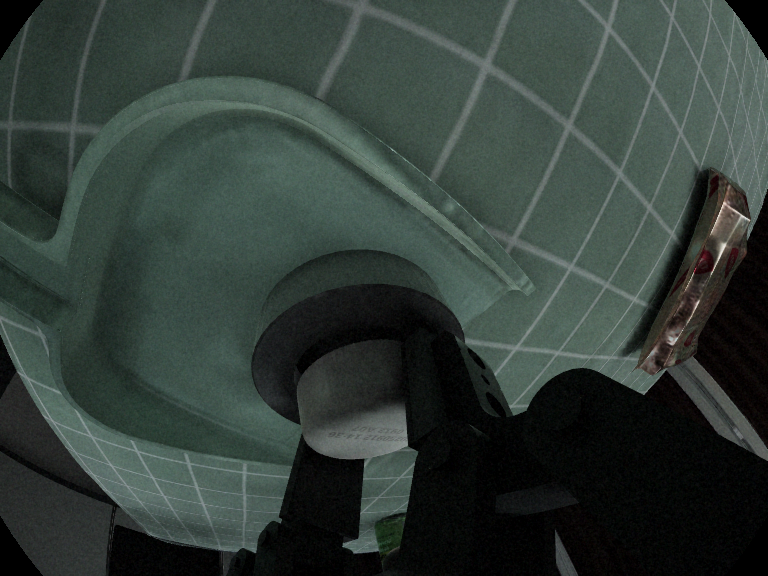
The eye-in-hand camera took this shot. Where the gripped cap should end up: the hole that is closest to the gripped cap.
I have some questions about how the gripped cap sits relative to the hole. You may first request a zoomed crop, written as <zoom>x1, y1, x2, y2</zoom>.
<zoom>200, 270, 450, 520</zoom>
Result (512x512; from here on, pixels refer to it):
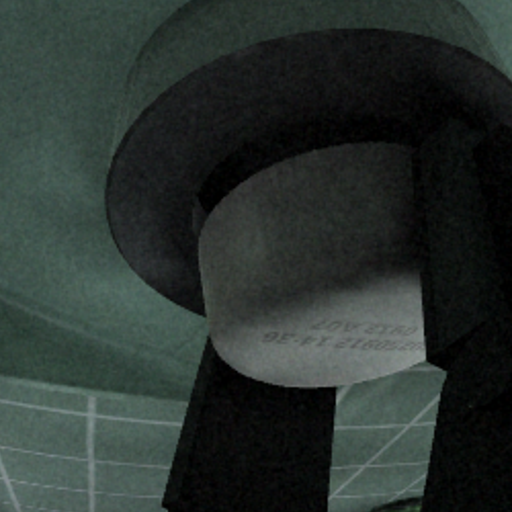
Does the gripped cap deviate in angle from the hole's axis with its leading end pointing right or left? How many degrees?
Left, 3.2 degrees
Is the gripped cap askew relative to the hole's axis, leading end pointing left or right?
Left
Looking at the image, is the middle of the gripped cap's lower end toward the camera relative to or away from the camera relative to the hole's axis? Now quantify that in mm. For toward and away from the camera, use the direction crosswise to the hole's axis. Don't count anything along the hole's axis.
Toward, 0.3 mm
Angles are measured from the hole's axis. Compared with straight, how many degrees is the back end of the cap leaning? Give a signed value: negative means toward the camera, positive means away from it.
+3.7°
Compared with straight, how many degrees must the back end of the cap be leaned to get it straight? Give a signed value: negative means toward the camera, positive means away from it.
-3.7°
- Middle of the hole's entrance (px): [333, 220]
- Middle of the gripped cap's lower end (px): [337, 237]
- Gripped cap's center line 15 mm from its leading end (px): [362, 323]
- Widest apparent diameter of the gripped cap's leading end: 278 px
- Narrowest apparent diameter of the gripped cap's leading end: 157 px
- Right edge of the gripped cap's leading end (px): [469, 202]
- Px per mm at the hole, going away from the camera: 4.1
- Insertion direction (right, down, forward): [-0.20, -0.55, 0.81]
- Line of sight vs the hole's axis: 50.7 degrees
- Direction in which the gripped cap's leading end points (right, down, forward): [-0.26, -0.59, 0.77]
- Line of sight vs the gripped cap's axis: 56.1 degrees
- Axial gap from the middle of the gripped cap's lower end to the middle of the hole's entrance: 3.7 mm
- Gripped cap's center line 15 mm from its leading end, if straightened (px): [356, 322]
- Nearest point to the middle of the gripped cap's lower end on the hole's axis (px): [336, 239]
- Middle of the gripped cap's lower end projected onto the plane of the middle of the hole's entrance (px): [333, 219]
